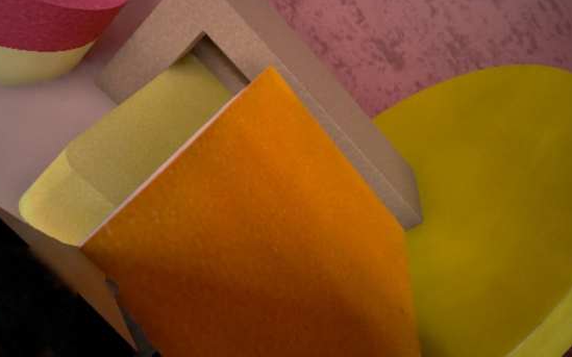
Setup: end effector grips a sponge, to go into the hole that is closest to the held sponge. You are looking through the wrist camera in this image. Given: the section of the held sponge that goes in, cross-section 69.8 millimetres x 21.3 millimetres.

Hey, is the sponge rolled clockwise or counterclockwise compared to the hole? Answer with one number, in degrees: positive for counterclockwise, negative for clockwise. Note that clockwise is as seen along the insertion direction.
-1

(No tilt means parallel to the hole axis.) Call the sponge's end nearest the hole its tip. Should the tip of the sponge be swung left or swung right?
It should be swung left.

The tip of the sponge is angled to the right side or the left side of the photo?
It is angled to the right side.

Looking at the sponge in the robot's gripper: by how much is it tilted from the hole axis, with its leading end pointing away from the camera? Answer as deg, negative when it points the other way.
6

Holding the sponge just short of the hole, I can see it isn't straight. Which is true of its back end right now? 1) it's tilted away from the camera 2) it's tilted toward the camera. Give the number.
2

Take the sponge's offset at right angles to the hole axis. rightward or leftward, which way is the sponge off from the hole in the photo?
rightward

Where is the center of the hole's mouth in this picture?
(251, 121)

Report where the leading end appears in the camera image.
(315, 167)

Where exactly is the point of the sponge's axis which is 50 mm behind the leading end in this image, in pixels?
(287, 263)

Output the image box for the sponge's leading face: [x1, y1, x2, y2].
[223, 64, 405, 256]

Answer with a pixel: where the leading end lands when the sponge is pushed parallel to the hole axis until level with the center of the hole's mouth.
(320, 139)

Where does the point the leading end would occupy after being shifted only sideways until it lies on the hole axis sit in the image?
(238, 147)
